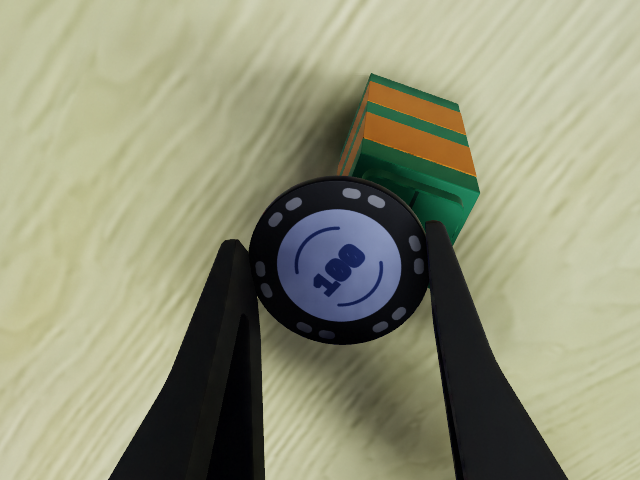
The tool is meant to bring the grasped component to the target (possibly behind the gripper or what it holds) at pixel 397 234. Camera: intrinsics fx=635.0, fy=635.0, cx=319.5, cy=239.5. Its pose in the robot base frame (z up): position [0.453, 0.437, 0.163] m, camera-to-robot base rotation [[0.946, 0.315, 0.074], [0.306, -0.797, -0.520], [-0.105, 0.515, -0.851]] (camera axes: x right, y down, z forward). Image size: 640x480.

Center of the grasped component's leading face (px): [339, 261]
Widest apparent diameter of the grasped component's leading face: 180 px
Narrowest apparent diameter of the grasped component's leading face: 162 px
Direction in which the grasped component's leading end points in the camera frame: [0.09, -0.40, 0.91]
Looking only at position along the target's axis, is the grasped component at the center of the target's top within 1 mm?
No
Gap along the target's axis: 21.7 mm
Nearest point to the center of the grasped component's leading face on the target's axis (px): [397, 283]
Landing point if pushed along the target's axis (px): [346, 214]
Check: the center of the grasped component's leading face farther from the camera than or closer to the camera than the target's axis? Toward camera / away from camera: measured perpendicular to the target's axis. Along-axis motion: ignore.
Closer
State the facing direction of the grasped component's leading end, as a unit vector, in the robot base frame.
[0.03, -0.13, -0.99]
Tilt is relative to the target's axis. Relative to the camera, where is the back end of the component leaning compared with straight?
Toward the camera
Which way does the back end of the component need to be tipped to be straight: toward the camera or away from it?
The back end needs to be tipped away from the camera.
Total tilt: 8°
